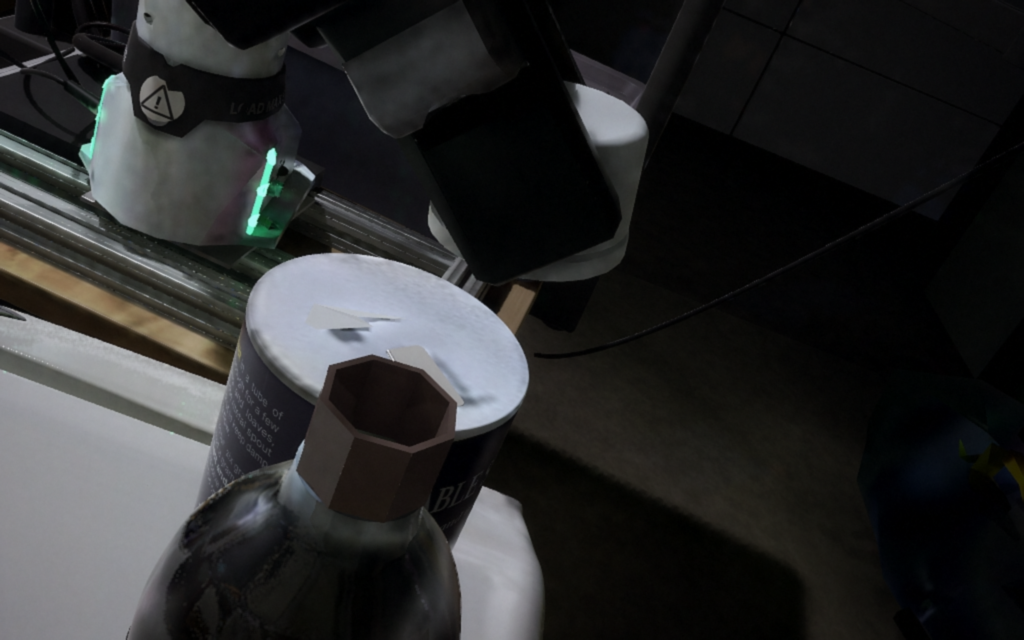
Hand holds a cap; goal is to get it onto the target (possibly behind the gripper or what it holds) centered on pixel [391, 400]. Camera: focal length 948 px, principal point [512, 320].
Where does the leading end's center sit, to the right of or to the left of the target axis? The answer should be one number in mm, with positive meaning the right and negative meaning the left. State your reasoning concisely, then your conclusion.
Leading end at [526, 232], target at [391, 400]
Gap along the axis ≈ 38.9 mm
Pushed straight on, it lands at [447, 419]
Its miss has a component of 58.7 px to the right
Scale that way ≈ 5.73 px/mm
Offset = 58.7 / 5.73 = 10.2 mm
So: 10.2
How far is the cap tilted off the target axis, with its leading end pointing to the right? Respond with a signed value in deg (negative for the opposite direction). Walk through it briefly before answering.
Leading end at [526, 232]
10 mm back along its center line: [537, 173]
If it were straight, that would be at [550, 176]
The difference has a component of 13.4 px to the left
At about 6.66 px/mm, that's 13.4 / 6.66 = 2.0 mm
Its tail end leans asin(2.0 / 10) = 12° that way, so its leading end points to the right
So: 12
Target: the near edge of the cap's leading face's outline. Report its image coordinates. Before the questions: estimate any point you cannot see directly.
[512, 278]
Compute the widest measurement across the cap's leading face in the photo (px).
199
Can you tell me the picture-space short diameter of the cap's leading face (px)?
86
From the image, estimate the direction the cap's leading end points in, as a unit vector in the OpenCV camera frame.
[-0.15, 0.84, 0.51]
